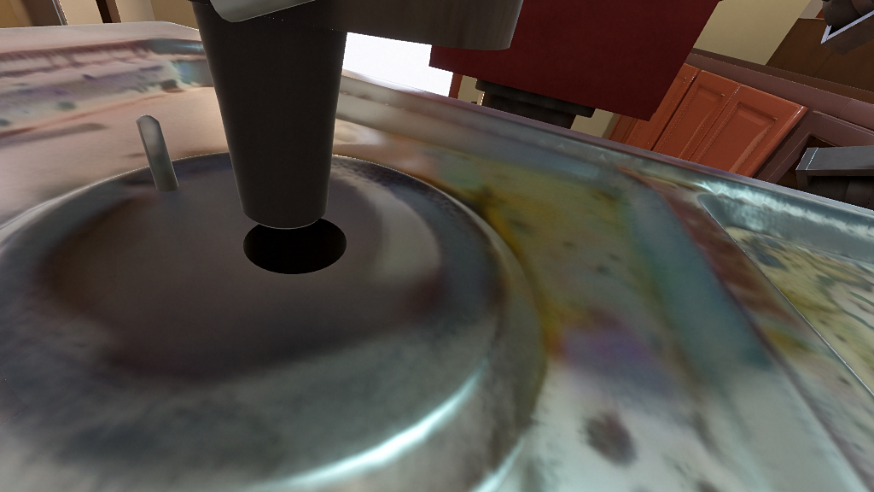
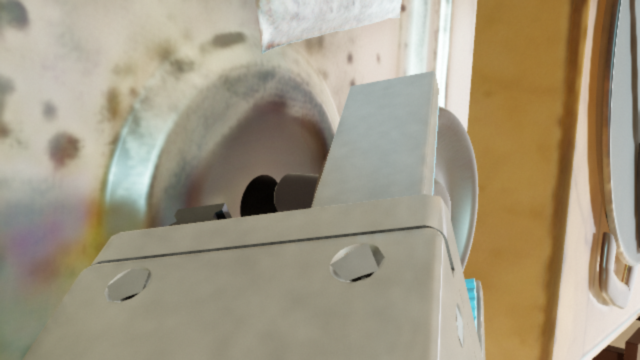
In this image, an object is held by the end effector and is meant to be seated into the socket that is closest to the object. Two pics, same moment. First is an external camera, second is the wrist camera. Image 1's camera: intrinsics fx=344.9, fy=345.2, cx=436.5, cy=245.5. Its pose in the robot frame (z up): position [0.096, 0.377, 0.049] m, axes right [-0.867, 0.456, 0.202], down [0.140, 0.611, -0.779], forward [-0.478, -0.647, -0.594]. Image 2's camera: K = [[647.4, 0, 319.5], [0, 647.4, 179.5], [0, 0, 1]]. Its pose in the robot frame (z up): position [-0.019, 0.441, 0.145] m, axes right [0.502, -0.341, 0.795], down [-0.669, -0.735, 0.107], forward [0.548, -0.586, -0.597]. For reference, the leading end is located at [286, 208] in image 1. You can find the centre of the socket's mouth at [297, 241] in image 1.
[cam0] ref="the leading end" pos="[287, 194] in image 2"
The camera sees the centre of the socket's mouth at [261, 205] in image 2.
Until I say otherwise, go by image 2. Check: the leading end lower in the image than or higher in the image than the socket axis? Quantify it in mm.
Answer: Higher, 5 mm

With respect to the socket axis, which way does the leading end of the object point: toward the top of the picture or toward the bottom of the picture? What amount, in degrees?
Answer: Up, 1 deg

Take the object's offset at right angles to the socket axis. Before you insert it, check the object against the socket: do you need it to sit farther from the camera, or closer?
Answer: Farther

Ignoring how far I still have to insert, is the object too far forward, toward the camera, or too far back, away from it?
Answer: It's too far forward.
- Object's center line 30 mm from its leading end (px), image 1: [277, 26]
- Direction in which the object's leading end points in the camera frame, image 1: [-0.21, 0.78, 0.58]
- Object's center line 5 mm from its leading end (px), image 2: [299, 196]
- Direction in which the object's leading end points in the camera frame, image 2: [-0.79, -0.12, 0.60]
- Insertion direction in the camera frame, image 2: [-0.80, -0.11, 0.60]
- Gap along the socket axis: 12 mm
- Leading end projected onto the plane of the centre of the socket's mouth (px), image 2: [260, 190]
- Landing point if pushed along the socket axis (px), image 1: [289, 256]

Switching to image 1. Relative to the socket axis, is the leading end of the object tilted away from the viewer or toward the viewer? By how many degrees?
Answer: 0 deg
